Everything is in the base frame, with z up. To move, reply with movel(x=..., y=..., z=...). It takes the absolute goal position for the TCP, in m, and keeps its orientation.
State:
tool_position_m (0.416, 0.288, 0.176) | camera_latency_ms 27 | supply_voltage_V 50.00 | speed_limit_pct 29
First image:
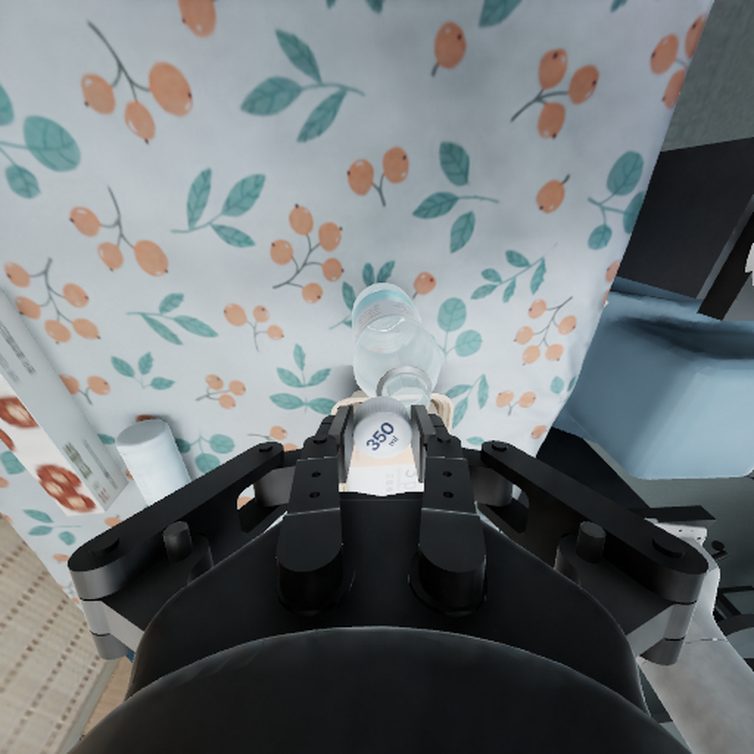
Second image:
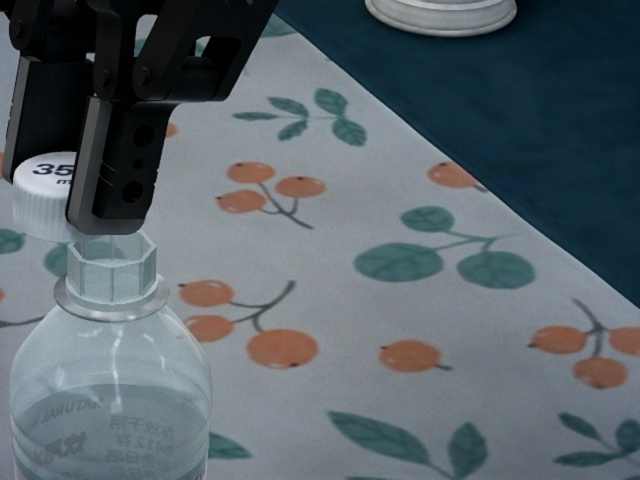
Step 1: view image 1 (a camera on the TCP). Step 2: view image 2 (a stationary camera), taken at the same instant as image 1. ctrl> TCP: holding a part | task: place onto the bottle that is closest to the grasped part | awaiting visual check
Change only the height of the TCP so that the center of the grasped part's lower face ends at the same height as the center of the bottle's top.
movel(x=0.416, y=0.288, z=0.173)
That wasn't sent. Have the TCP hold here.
movel(x=0.416, y=0.288, z=0.176)
